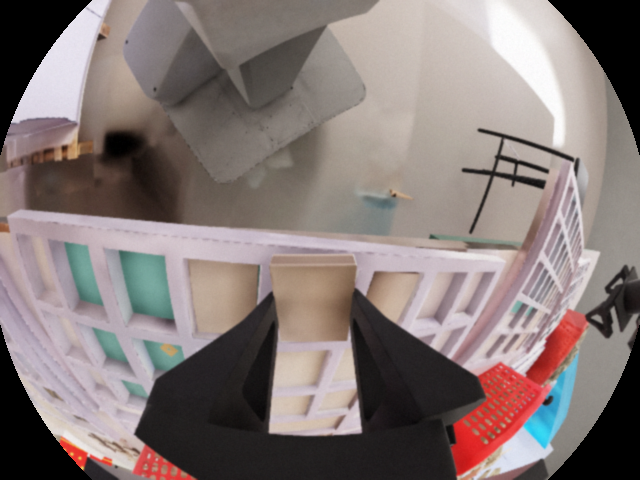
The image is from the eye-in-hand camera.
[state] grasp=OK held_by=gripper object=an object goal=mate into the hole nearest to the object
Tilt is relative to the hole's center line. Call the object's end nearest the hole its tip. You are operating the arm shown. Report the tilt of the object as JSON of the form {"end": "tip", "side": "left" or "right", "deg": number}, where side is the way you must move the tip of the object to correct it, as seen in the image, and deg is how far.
{"end": "tip", "side": "left", "deg": 13}

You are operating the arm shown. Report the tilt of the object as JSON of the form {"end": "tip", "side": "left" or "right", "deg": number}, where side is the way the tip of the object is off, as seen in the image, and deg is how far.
{"end": "tip", "side": "right", "deg": 13}

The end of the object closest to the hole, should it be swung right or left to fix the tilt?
It should be swung left.

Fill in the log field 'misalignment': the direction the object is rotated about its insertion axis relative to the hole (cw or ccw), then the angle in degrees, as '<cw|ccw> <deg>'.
ccw 12

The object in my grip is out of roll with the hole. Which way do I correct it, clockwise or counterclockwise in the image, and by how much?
Clockwise, by 12°.

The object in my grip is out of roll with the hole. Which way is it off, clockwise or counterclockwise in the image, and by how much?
Counterclockwise, by 12°.

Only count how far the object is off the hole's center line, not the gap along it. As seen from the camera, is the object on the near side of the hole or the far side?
near

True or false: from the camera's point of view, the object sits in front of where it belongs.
True
